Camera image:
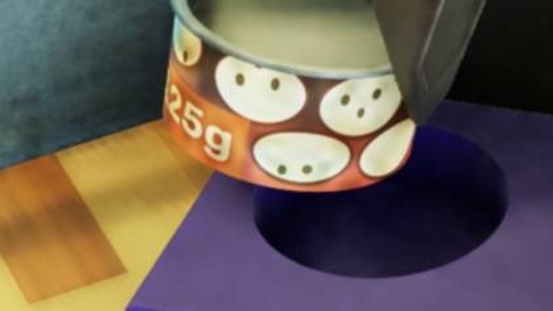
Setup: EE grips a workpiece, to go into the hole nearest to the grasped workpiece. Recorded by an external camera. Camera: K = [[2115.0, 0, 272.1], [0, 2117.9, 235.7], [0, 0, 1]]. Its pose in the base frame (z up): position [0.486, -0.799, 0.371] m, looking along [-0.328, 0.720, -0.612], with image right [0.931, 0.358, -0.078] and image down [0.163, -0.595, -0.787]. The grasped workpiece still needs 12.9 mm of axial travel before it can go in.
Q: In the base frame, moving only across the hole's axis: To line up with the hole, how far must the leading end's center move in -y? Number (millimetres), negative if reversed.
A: 5.4
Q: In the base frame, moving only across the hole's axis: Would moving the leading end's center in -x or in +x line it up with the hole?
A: +x
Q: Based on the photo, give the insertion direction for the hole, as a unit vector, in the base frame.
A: [0.00, 0.00, -1.00]
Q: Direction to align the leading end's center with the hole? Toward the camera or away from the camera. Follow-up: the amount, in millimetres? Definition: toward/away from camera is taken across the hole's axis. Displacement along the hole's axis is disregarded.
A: Toward, 14.5 mm
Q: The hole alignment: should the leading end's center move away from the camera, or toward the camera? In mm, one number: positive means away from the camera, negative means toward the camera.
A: -14.5
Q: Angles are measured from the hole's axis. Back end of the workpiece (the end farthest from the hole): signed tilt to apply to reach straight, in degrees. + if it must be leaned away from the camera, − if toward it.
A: -5°
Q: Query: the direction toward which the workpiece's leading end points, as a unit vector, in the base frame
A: [-0.17, -0.17, -0.97]
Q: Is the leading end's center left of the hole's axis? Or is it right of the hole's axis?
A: Left
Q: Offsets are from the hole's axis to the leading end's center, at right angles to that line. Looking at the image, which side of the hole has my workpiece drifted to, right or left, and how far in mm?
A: Left, 21.3 mm
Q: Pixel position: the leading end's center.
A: x=287, y=126
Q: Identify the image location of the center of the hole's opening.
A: x=379, y=196
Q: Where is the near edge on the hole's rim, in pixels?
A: x=387, y=277
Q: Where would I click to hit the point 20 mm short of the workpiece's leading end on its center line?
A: x=299, y=54
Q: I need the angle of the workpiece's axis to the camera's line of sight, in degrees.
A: 61 degrees
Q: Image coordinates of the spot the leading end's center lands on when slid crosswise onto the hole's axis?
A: x=377, y=153
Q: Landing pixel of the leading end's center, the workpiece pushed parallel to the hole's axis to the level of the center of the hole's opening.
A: x=291, y=168
